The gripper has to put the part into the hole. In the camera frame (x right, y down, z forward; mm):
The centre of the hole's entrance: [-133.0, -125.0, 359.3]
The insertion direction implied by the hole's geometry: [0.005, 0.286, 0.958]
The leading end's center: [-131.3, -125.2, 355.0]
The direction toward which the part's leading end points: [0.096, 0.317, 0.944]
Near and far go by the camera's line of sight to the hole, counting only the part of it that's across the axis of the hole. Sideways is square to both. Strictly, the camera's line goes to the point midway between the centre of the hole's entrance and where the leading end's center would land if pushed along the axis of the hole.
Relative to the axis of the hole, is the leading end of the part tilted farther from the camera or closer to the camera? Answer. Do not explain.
closer

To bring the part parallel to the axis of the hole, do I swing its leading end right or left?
left

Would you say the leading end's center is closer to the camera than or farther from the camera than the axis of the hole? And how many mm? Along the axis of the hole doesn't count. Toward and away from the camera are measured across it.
closer, 1.7 mm

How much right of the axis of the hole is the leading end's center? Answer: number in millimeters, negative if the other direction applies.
0.9
